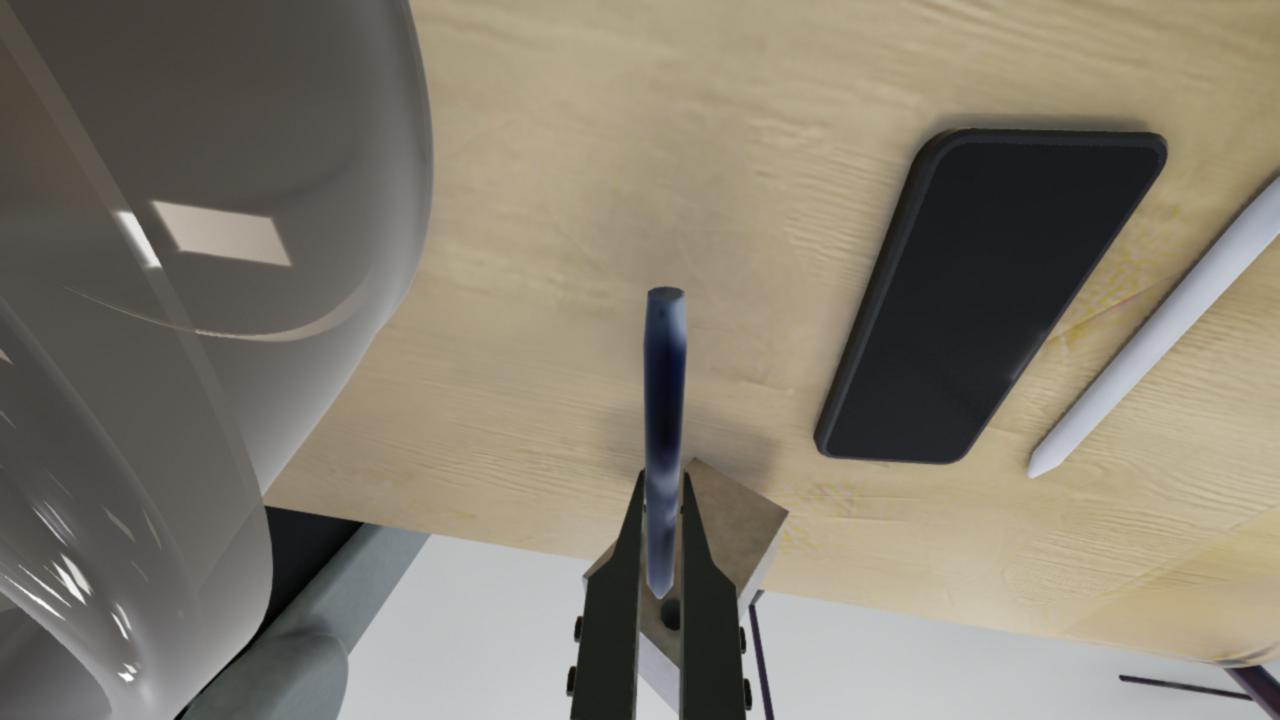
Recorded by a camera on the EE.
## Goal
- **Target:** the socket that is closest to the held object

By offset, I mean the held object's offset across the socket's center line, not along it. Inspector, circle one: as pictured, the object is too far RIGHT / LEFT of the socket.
Left

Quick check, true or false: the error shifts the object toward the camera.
False

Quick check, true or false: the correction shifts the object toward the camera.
True
